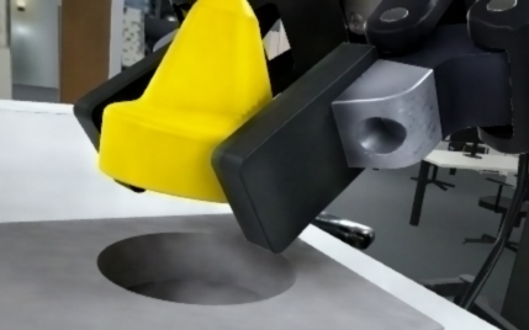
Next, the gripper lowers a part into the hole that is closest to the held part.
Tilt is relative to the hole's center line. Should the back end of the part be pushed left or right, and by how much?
Left, 3.0°
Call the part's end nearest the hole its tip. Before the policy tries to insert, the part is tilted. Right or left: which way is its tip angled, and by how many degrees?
Left, 3.0 degrees
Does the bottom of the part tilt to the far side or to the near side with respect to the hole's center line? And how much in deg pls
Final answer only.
near side, 3.5 deg
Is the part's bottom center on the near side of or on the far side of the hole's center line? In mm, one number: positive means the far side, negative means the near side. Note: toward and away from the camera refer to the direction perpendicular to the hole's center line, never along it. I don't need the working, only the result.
+0.9
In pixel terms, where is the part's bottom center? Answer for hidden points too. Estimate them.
(201, 180)
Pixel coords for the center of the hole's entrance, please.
(201, 263)
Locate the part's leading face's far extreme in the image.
(203, 166)
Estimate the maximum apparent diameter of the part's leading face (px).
200 px
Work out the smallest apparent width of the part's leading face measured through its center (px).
35 px
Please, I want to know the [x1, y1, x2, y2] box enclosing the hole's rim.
[96, 232, 297, 305]
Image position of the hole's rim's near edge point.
(198, 304)
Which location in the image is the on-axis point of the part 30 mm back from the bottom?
(224, 25)
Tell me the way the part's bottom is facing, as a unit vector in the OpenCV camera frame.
[-0.20, 0.95, 0.24]
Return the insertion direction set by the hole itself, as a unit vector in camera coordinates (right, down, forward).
[-0.16, 0.94, 0.31]
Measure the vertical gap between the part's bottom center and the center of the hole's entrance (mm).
17.4 mm
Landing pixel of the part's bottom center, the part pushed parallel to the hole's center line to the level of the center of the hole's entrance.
(194, 261)
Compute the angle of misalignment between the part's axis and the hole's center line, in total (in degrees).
4.6 deg
